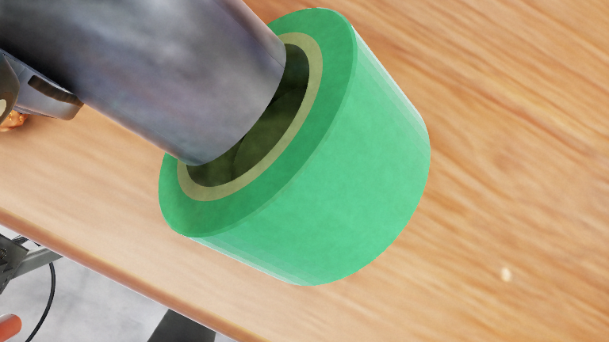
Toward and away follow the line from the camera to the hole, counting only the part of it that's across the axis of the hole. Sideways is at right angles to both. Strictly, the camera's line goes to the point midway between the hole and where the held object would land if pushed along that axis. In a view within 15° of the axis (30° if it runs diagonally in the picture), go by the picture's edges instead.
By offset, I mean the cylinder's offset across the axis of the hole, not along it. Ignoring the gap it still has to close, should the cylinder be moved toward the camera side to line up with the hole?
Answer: Yes

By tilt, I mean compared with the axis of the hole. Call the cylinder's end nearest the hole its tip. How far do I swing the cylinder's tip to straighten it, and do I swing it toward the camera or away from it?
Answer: 2°, away from the camera

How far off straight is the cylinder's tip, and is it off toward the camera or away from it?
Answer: 2°, toward the camera
